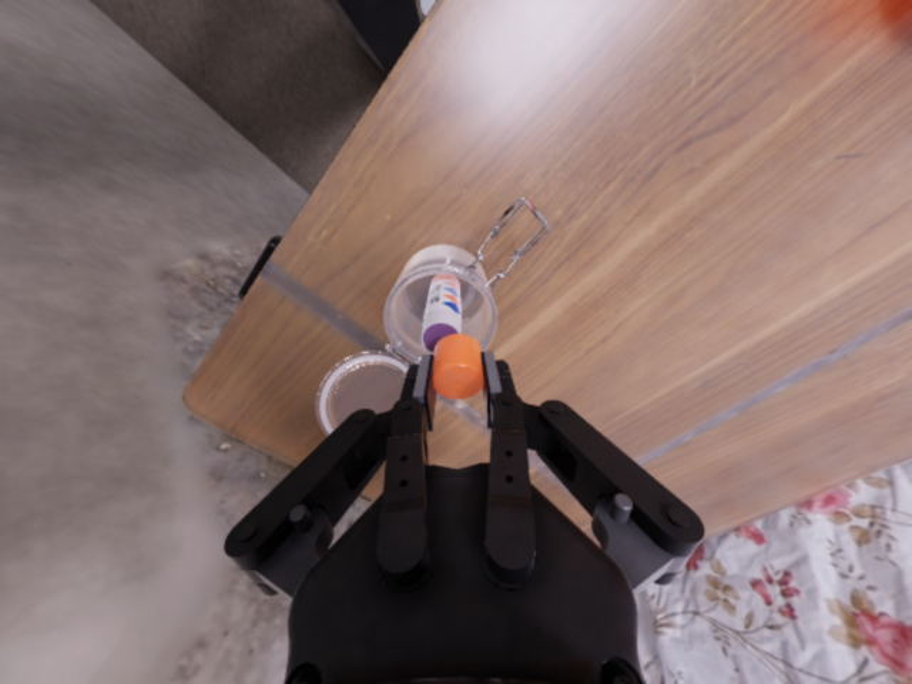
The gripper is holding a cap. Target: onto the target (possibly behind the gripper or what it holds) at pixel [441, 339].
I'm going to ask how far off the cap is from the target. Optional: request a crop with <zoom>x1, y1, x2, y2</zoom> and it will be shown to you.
<zoom>370, 270, 520, 420</zoom>
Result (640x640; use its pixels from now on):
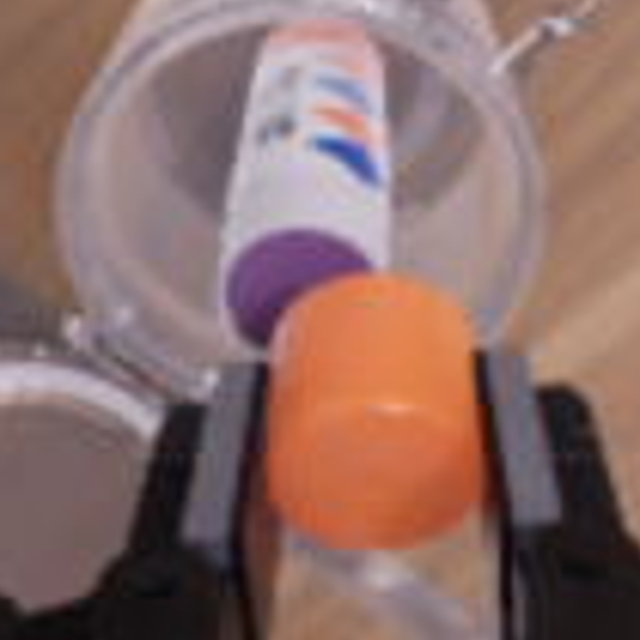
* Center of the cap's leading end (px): (372, 351)
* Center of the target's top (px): (302, 299)
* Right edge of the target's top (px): (388, 301)
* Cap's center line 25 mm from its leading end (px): (375, 485)
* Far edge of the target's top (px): (301, 371)
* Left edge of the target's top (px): (215, 296)
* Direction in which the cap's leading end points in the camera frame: [-0.01, -0.62, 0.78]
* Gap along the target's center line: 13.9 mm
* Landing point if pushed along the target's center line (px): (372, 301)
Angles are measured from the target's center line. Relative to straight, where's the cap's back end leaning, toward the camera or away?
It's leaning away from the camera.
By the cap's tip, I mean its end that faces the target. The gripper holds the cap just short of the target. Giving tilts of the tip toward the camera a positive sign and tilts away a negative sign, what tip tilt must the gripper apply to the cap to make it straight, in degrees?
-9°
